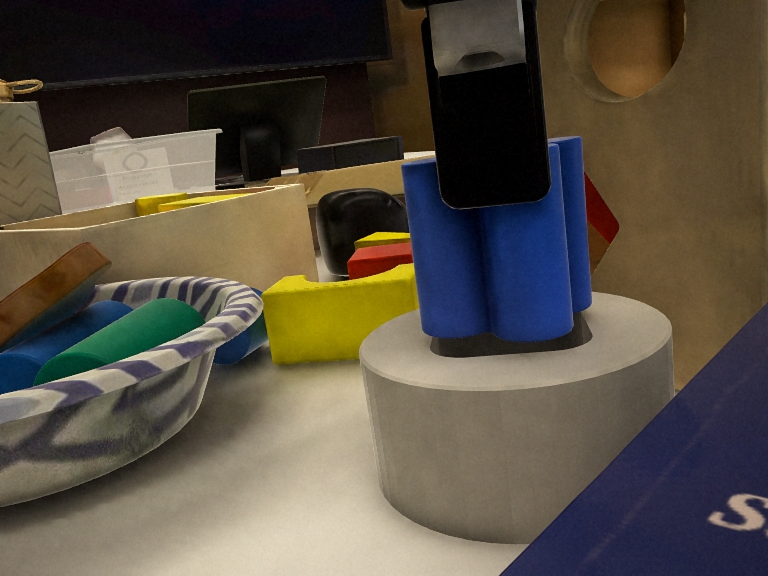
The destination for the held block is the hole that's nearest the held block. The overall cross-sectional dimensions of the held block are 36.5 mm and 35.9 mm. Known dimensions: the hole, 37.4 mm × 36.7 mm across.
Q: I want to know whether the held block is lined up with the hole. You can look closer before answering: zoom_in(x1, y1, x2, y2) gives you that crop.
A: zoom_in(350, 80, 650, 380)
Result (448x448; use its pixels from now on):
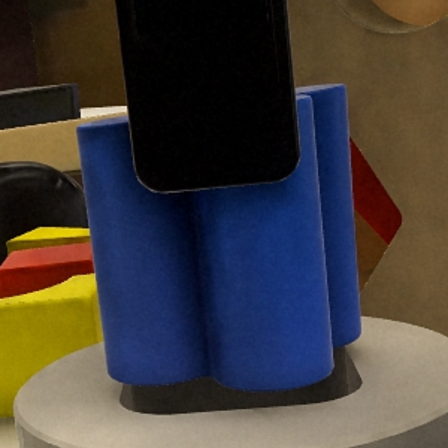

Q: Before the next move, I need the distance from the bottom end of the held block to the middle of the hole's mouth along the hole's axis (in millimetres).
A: 3.3

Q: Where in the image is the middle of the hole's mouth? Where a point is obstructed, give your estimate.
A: (236, 371)

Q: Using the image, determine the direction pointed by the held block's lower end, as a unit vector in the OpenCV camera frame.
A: [0.14, 0.96, 0.24]

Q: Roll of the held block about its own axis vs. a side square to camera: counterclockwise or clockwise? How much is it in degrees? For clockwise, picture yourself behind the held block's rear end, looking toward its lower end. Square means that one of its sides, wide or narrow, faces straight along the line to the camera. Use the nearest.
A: 22° clockwise

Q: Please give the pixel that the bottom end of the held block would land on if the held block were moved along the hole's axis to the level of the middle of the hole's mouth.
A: (238, 371)

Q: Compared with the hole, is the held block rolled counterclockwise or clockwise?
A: clockwise

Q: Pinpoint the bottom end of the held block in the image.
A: (236, 352)

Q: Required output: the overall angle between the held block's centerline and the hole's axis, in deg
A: 1
